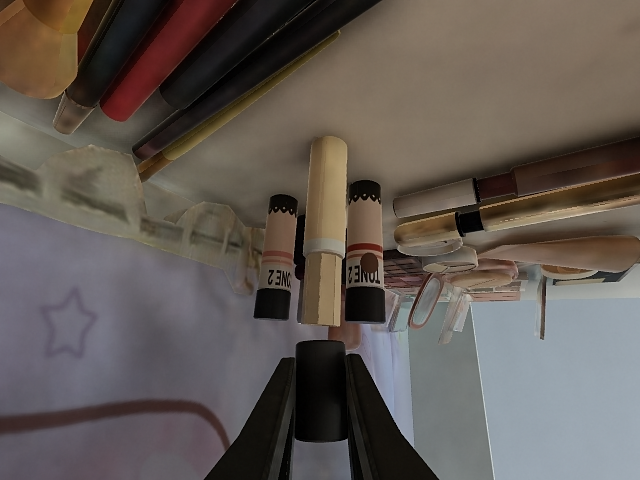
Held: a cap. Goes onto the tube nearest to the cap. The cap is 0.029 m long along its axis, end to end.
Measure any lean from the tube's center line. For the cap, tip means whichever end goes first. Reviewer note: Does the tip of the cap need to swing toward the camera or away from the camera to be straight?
The tip needs to swing 7° toward the camera.
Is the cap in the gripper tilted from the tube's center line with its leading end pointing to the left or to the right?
left
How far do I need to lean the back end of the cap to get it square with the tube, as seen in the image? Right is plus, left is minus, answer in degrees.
-4°
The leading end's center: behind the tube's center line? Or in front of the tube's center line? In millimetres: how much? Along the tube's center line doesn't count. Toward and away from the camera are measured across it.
Can't tell exactly from this view: probably between 6.0 mm in front and 24.0 mm behind. I'd look again from closer, or from another side.
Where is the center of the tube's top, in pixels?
(320, 325)
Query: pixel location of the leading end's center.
(320, 343)
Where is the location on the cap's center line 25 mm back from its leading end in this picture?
(321, 422)
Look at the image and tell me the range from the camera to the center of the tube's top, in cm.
10.5 cm
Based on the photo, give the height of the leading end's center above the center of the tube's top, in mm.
6.1 mm
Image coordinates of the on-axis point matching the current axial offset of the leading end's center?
(319, 343)
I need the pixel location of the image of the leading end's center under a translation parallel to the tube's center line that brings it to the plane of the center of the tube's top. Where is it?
(321, 326)
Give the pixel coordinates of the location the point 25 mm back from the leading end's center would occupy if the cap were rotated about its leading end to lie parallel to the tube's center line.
(316, 420)
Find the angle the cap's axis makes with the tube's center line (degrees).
8°
